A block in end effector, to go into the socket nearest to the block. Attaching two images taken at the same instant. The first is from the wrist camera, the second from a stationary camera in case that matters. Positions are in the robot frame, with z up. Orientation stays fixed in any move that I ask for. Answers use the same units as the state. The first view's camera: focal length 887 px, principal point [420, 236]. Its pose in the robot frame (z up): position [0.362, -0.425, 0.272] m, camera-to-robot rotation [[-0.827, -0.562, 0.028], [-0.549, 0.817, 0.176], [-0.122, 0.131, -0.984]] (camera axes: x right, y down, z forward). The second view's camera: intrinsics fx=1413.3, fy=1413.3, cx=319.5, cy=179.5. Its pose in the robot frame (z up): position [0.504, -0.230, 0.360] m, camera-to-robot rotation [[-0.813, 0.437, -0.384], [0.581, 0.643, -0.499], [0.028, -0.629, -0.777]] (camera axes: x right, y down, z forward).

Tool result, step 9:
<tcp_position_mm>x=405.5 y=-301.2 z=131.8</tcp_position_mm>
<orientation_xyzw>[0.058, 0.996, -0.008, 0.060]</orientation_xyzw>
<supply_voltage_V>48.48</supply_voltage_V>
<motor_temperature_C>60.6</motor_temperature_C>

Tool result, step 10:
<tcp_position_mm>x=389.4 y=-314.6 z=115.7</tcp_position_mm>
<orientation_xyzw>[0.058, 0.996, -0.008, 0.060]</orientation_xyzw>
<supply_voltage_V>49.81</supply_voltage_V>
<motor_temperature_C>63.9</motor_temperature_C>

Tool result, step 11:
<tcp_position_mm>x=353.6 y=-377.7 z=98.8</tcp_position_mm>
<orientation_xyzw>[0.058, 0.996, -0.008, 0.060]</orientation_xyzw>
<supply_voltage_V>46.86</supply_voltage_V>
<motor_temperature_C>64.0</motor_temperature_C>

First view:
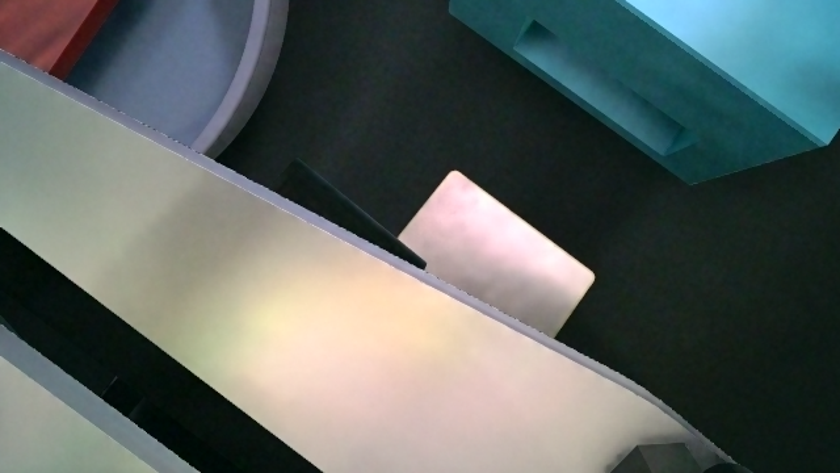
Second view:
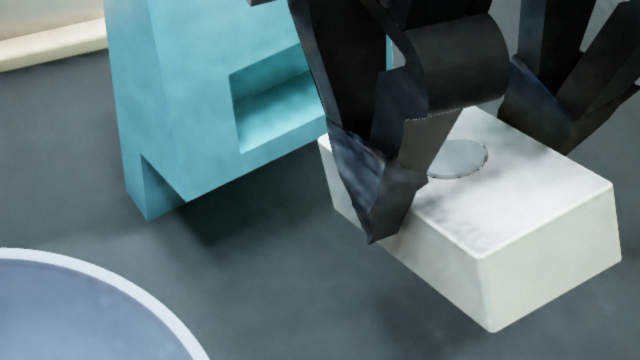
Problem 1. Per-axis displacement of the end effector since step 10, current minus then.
x=-35.8 y=-63.1 z=-16.9
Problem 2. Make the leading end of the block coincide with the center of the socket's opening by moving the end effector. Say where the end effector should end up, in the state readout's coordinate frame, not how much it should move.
x=355.4 y=-410.8 z=92.0
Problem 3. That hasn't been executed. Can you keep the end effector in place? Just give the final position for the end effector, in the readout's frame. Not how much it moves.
x=353.6 y=-377.7 z=98.8
